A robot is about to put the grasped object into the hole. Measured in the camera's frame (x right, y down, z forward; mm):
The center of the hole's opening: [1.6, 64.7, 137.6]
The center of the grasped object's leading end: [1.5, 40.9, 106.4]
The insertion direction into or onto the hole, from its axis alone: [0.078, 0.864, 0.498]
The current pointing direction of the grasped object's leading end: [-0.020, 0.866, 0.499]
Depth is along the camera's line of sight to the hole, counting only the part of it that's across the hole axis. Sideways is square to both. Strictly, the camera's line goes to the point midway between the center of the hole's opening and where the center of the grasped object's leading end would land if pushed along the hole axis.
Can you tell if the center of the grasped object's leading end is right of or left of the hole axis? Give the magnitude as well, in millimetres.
1.4 mm right
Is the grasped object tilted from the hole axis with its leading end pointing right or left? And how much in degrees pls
6° left
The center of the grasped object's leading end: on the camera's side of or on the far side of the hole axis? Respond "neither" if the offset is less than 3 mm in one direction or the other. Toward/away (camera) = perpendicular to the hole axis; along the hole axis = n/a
Camera's side
